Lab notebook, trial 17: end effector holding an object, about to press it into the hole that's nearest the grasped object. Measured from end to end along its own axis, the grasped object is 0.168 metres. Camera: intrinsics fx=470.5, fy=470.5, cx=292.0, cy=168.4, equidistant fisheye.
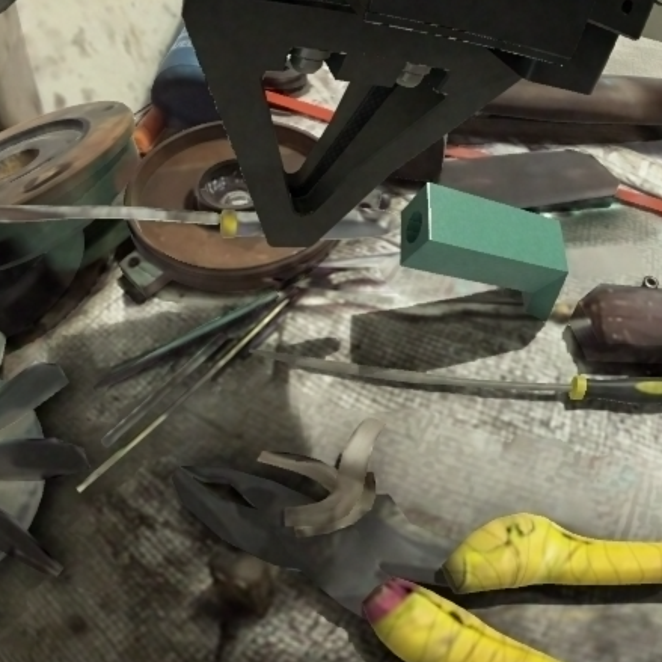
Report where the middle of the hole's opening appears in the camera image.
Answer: (413, 227)
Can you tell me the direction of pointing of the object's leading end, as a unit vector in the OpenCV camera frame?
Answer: [0.97, 0.03, 0.25]
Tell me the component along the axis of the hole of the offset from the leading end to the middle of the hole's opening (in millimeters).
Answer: 3.7
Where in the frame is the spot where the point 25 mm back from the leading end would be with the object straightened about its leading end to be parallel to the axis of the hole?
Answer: (323, 203)
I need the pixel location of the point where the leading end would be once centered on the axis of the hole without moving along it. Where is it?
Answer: (403, 224)
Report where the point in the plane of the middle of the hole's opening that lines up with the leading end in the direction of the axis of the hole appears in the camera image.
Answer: (409, 225)
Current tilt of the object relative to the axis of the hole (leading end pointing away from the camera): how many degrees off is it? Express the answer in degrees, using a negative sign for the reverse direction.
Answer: +6
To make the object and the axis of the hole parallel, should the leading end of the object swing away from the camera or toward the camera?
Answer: toward
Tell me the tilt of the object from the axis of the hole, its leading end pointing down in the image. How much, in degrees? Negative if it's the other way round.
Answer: -13
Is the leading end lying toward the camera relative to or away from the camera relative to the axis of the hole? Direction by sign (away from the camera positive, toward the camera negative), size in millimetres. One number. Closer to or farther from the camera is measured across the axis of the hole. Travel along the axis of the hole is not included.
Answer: +3.7
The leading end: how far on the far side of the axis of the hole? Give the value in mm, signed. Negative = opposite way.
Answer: +3.7
